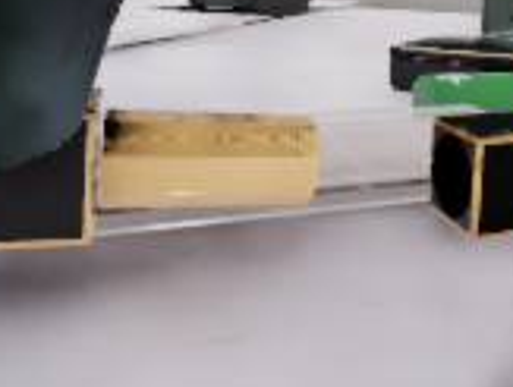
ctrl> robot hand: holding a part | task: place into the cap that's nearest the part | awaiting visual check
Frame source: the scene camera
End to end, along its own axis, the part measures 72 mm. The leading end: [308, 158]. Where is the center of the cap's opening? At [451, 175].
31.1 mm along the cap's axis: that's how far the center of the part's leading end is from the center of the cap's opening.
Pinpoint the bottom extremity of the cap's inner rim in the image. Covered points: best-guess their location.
[455, 219]
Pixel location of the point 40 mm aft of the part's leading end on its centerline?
[73, 158]
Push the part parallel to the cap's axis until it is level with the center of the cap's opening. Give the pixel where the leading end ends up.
[449, 147]
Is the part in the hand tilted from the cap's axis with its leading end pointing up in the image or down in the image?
down
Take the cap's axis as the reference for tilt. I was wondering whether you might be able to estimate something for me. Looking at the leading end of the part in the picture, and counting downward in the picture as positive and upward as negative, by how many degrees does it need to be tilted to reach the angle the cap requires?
-5°
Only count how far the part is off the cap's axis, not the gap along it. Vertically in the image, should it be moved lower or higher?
Lower
